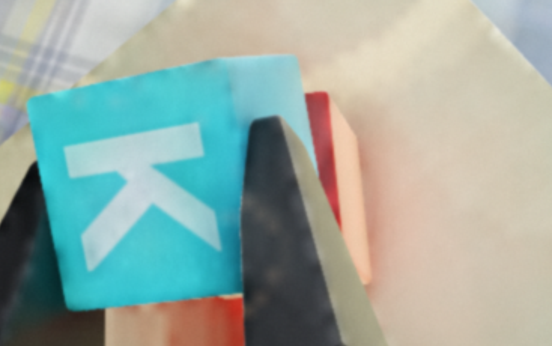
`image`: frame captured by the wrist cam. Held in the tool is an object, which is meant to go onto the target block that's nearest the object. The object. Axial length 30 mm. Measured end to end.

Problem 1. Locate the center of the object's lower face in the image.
[226, 163]
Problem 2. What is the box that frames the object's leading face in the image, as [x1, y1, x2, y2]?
[127, 52, 332, 266]
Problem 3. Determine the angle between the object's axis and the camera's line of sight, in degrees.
22
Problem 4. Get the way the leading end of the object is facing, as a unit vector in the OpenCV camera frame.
[0.38, -0.14, 0.91]
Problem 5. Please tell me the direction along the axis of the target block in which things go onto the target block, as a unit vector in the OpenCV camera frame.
[0.31, 0.21, 0.93]
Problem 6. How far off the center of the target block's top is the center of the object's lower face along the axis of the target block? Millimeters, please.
14 mm
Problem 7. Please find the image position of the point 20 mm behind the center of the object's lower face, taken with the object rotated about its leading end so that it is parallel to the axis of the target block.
[185, 129]
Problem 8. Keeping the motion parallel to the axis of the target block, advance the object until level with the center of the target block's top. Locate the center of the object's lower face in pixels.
[250, 183]
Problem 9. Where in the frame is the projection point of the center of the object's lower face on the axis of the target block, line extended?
[224, 165]
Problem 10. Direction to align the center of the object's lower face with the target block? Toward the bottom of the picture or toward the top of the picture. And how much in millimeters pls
0 mm
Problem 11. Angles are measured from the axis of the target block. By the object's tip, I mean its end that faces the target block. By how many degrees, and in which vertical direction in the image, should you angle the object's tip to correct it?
20° down
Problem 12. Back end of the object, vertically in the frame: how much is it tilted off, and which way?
20°, down
